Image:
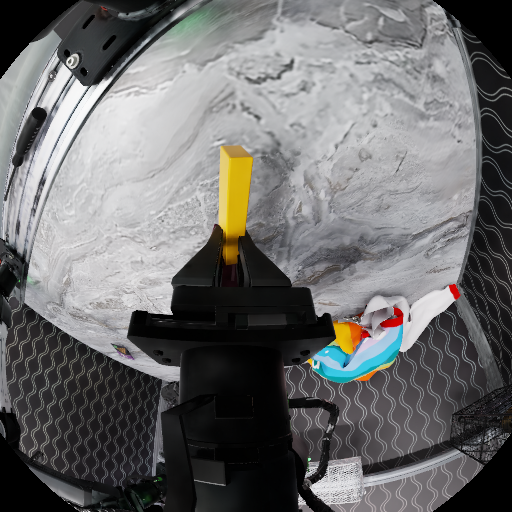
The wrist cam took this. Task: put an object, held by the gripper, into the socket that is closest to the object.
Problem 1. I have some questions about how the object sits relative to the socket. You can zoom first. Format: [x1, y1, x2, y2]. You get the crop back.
[160, 110, 340, 290]
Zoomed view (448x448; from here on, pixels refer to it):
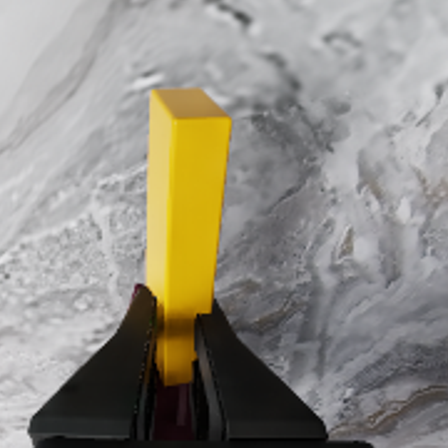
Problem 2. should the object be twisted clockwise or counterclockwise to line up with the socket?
clockwise
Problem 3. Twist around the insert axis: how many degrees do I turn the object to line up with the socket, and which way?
18°, clockwise
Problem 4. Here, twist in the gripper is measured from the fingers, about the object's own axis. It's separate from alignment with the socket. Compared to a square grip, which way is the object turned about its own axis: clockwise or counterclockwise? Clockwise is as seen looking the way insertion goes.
counterclockwise
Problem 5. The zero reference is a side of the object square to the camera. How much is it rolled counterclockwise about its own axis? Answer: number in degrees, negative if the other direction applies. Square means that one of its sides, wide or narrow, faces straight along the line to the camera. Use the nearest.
16
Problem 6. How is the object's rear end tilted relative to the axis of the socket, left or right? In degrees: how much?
left, 15 degrees
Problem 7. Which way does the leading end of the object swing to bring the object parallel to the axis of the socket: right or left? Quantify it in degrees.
left, 15 degrees
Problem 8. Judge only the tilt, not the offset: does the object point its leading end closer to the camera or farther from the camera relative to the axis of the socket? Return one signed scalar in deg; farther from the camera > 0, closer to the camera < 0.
4
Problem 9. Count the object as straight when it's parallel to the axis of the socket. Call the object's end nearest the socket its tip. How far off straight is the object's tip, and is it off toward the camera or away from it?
4°, away from the camera
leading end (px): [174, 356]
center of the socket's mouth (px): [161, 385]
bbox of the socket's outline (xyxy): [130, 348, 189, 426]
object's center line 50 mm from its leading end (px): [180, 230]
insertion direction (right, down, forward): [-0.37, 0.68, 0.64]
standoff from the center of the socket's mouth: 15.2 mm
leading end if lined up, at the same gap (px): [173, 357]
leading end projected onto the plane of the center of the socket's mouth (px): [162, 384]
